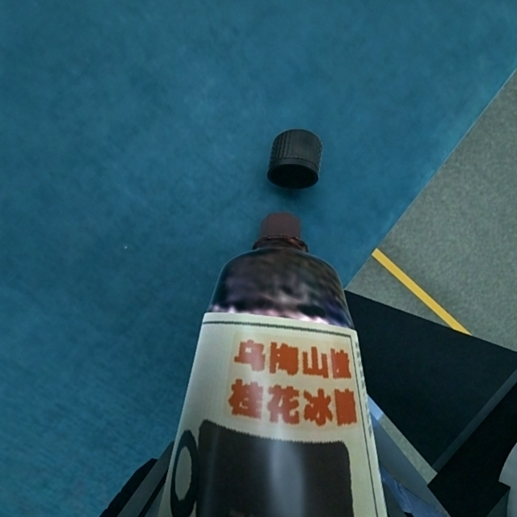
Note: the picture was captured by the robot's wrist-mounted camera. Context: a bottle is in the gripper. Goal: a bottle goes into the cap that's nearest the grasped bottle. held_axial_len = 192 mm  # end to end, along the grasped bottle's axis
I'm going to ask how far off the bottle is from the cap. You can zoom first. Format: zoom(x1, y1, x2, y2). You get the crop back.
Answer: zoom(150, 70, 430, 350)
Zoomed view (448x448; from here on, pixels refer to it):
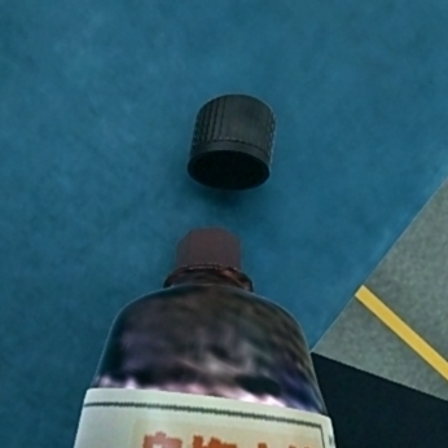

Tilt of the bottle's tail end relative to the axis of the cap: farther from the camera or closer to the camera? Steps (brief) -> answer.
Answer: If it were straight, the bottle would be seen about 78° from end-on
It's seen about 51° from end-on
Its tail end leans 78 - 51 = 27° closer to the camera, so its leading end points farther from the camera
=> closer

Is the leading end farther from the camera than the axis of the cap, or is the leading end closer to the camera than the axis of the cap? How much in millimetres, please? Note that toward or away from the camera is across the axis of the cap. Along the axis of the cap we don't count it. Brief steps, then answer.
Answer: Leading end at (209, 249), cap at (227, 173)
Gap along the axis ≈ 29.1 mm
Pushed straight in, it lands at (220, 175)
Its miss has a component of 2.6 px farther from the camera
Scale that way ≈ 1.32 px/mm
Offset = 2.6 / 1.32 = 2.0 mm
=> 2.0 mm farther

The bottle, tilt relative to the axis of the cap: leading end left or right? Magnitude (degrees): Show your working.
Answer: Leading end at (209, 249)
50 mm back along its center line: (204, 381)
If it were straight, that would be at (189, 376)
The difference has a component of 13.7 px right
At about 2.93 px/mm, that's 13.7 / 2.93 = 4.7 mm
Its tail end leans asin(4.7 / 50) = 5° that way, so its leading end points left
=> 5° left

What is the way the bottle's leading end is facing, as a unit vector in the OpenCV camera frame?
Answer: [0.09, -0.88, 0.46]

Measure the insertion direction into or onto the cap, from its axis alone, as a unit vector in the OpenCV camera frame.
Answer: [0.15, -0.99, 0.00]

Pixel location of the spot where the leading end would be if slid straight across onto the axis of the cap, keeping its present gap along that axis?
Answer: (215, 249)
